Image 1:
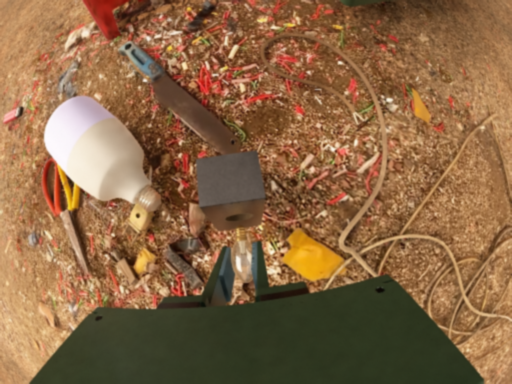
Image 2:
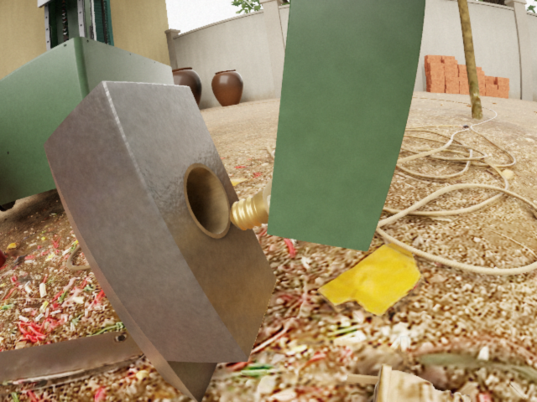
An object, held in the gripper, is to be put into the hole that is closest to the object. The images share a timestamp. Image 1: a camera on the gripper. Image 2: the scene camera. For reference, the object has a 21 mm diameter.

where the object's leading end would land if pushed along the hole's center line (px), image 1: x=238, y=220
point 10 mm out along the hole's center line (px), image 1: x=240, y=229
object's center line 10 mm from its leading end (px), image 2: x=261, y=208
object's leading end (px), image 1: x=239, y=225
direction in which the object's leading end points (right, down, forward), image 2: [-0.88, 0.31, 0.35]
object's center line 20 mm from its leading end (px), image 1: x=242, y=249

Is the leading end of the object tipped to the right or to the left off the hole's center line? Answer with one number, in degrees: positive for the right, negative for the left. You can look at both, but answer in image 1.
+1

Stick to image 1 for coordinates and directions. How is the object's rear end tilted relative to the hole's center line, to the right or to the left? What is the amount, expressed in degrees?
1° left
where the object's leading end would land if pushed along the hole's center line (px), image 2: x=219, y=222
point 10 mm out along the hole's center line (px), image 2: x=236, y=189
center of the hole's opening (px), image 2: x=209, y=199
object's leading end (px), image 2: x=232, y=218
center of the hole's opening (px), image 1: x=238, y=217

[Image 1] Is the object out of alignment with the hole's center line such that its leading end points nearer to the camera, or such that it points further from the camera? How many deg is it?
1° further

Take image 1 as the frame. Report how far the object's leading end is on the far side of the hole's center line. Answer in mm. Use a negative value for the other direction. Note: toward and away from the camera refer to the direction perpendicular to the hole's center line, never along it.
+8.0

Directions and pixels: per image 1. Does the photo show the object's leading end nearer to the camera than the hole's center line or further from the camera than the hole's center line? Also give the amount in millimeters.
8.0 mm further
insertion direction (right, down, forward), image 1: [-0.16, -0.93, 0.33]
